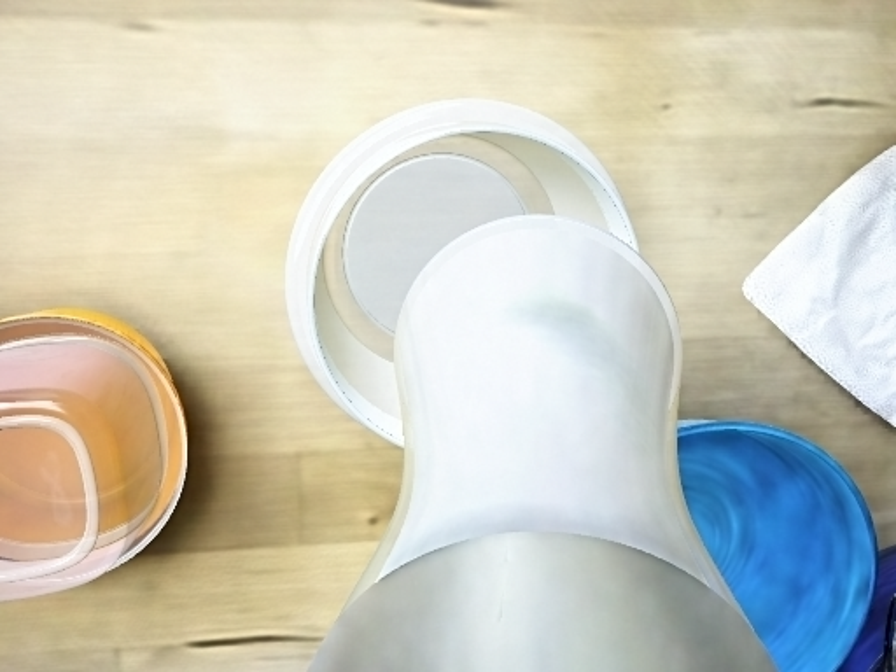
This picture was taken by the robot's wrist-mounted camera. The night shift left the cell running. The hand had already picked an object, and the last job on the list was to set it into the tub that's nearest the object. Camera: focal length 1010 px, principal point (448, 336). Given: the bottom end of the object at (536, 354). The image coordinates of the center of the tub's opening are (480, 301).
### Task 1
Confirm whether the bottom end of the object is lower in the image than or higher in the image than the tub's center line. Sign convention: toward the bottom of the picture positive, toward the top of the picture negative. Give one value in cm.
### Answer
0.4
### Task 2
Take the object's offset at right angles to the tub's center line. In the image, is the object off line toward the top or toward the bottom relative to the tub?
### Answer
Toward the bottom
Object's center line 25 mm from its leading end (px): (536, 394)
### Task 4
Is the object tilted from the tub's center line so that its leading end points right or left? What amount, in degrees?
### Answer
14 deg right
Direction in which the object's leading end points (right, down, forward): [0.08, -0.29, 0.95]
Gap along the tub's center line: 3.5 cm
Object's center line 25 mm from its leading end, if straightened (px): (567, 391)
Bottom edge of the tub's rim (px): (479, 456)
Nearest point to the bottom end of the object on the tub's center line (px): (512, 339)
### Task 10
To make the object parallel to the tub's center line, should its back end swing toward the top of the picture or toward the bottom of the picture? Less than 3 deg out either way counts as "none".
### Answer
none
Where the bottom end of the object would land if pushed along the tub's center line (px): (502, 314)
